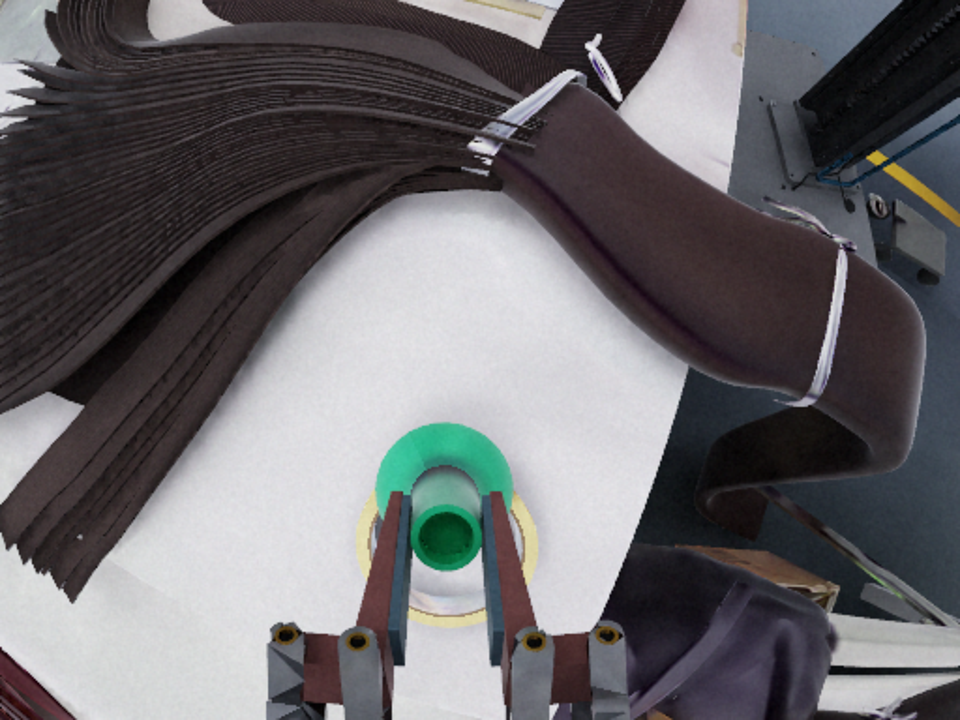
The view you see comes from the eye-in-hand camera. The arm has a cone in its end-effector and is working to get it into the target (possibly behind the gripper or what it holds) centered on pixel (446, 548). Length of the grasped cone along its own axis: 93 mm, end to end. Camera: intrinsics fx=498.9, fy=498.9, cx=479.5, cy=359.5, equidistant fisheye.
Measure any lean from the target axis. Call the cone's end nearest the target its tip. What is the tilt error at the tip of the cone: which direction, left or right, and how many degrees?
Left, 4°

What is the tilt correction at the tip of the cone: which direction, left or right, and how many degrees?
Right, 4°

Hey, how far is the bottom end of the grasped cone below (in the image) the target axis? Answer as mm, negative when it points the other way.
-32.2

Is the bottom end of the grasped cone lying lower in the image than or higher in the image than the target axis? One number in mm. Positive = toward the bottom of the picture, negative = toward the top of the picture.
-32.2

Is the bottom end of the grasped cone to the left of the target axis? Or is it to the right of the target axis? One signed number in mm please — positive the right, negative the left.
-0.5
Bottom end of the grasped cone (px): (444, 490)
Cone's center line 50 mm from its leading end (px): (445, 513)
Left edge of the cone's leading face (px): (375, 490)
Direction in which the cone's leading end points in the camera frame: [-0.08, 0.07, 0.99]
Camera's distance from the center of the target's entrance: 26.6 cm

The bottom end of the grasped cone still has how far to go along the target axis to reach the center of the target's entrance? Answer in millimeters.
Can't tell exactly from this far: roughly 0 to 11 mm. A closer look would help.
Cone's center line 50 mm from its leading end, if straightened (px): (437, 512)
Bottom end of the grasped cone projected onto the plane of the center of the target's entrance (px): (444, 489)
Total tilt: 4°
